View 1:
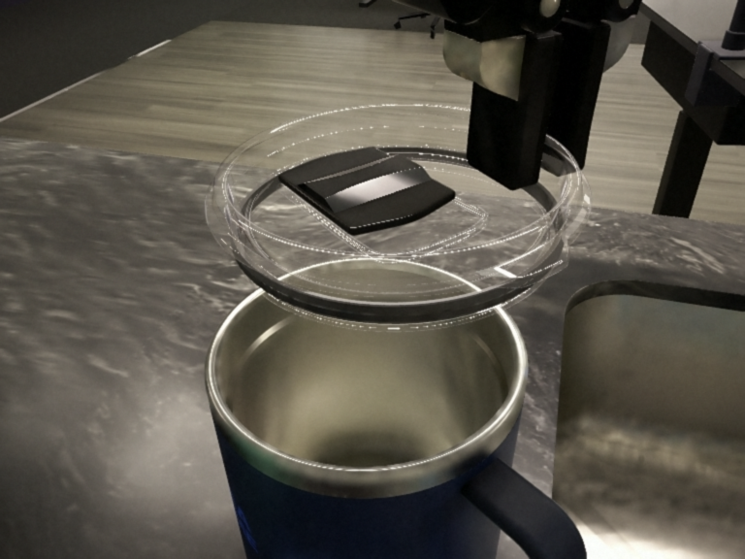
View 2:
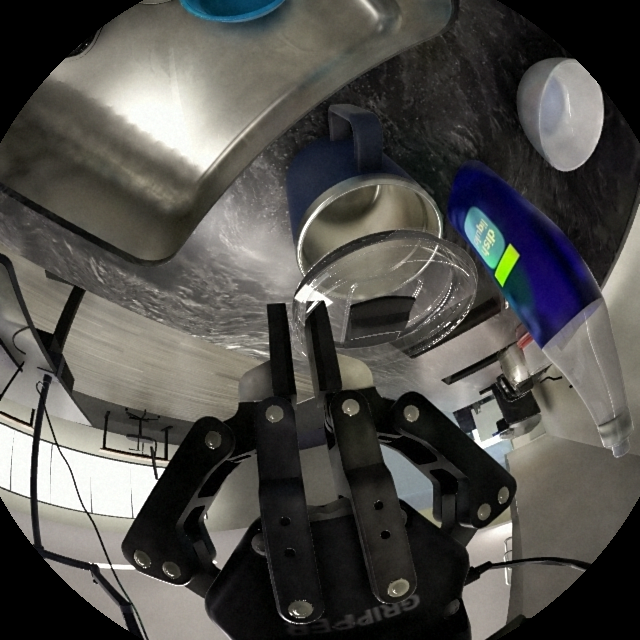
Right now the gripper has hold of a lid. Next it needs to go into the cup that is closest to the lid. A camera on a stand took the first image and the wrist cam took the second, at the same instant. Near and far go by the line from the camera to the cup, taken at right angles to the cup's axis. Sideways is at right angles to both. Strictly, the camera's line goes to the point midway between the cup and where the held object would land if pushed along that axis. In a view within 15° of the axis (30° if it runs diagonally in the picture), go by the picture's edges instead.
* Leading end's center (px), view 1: (395, 232)
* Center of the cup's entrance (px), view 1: (366, 342)
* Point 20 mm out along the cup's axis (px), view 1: (364, 285)
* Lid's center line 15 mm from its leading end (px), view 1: (395, 178)
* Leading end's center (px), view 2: (378, 295)
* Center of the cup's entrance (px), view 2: (374, 251)
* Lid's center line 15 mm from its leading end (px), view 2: (387, 321)
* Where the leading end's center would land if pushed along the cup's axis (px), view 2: (359, 250)
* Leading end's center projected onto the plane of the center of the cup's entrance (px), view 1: (395, 333)
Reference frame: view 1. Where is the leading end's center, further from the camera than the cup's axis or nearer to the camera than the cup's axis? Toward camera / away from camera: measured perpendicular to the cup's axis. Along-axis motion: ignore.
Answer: Further
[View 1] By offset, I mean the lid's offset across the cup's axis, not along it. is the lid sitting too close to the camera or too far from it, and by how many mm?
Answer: too far from the camera, 4.0 mm
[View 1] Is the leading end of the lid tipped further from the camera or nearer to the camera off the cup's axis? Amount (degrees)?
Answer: Nearer, 0.8 degrees
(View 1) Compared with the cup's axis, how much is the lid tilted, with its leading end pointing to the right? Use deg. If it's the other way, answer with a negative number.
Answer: 1.0
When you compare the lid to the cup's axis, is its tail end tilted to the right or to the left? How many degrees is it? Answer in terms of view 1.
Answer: Left, 1.0 degrees
